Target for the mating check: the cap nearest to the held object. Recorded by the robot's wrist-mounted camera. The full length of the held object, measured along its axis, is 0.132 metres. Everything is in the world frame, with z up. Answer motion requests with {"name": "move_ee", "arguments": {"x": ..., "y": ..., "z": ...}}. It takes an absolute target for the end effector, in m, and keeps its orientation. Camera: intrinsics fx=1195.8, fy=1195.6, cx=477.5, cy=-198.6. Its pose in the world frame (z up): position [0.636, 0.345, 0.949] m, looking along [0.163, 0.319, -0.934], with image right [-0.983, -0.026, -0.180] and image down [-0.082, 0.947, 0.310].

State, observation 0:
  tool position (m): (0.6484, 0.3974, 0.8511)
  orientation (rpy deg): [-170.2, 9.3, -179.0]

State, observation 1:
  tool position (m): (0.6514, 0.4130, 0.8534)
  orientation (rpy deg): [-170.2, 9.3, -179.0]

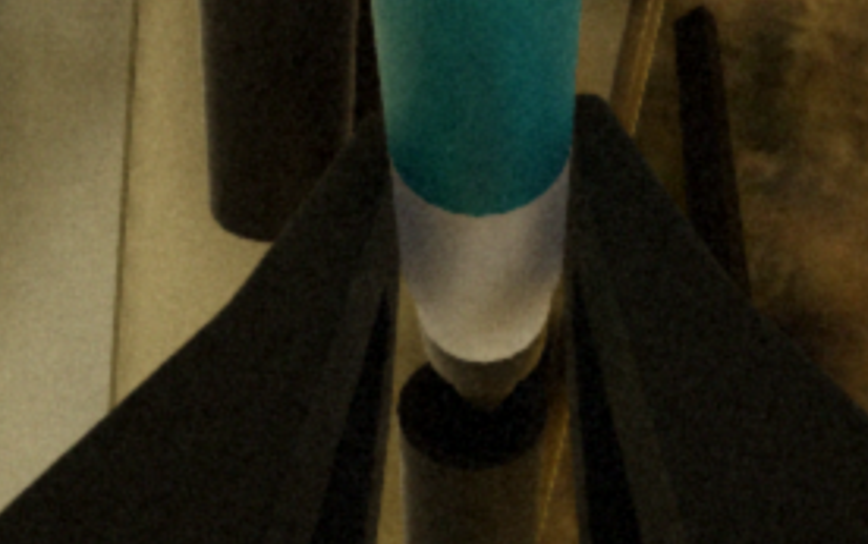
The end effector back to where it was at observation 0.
{"name": "move_ee", "arguments": {"x": 0.6484, "y": 0.3974, "z": 0.8511}}
